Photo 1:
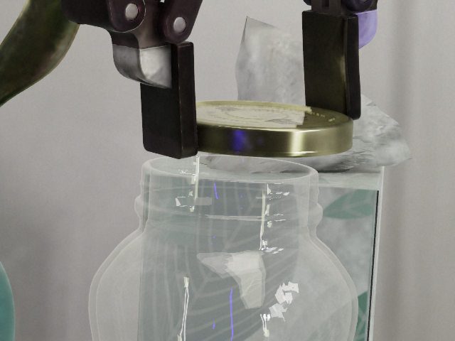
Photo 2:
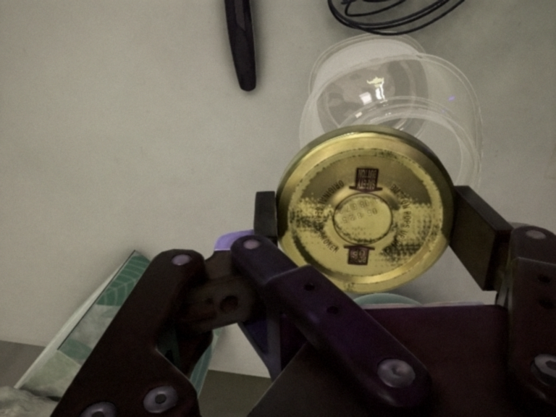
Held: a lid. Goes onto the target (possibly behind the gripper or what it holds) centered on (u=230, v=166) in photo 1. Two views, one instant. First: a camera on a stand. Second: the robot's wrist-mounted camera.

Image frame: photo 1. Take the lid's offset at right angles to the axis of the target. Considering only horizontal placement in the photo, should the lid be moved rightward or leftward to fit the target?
It should be moved leftward.
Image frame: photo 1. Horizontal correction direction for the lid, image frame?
left
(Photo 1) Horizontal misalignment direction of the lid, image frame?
right
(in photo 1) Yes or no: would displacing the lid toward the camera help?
Yes
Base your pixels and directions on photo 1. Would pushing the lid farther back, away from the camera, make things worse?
Yes
